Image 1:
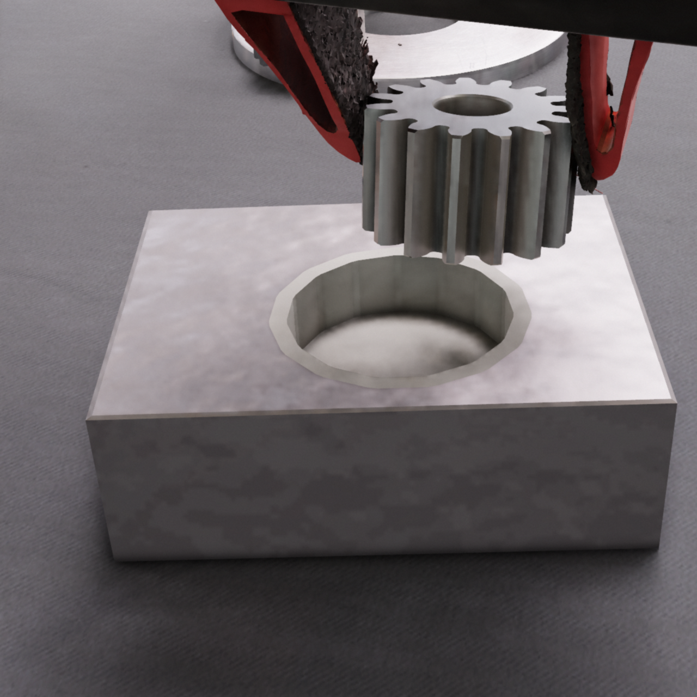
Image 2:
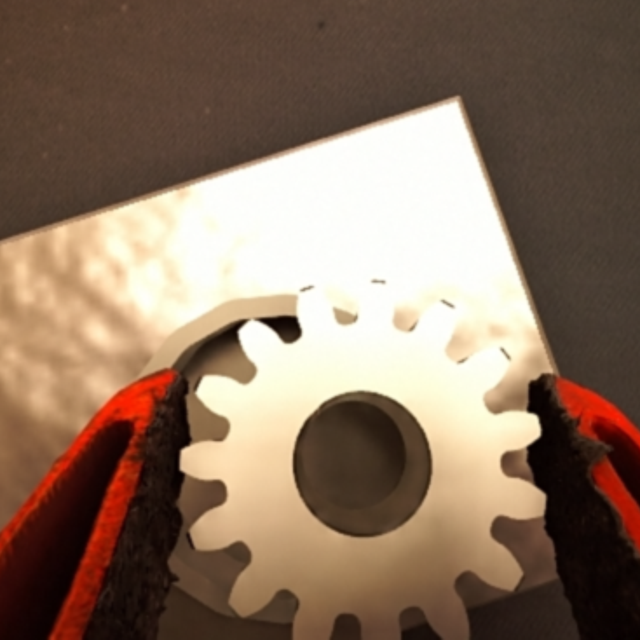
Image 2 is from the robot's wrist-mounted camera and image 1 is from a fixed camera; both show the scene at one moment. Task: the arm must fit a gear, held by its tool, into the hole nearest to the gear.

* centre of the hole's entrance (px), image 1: (399, 311)
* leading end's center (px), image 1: (465, 226)
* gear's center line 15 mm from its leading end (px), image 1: (469, 155)
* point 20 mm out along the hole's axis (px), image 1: (397, 229)
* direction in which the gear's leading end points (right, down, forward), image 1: [-0.01, 0.89, 0.45]
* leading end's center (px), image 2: (353, 453)
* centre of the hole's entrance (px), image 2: (274, 453)
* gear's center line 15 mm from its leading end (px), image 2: (358, 458)
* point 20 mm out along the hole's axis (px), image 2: (263, 479)
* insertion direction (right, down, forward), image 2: [0.03, 0.13, 0.99]
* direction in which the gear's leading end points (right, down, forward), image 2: [0.02, 0.27, 0.96]
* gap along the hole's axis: 20.5 mm
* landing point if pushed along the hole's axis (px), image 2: (350, 431)
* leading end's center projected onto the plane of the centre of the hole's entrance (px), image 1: (464, 310)
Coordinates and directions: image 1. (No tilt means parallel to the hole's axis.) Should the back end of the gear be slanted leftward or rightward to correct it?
It should be slanted leftward.
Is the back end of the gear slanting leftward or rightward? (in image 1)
It slants rightward.
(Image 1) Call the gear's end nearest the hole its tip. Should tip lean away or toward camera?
away
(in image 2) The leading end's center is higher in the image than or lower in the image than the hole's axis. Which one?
higher
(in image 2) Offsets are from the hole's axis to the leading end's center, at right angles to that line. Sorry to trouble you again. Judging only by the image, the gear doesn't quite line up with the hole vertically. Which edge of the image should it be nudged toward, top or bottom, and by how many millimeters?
Bottom, 3.8 mm
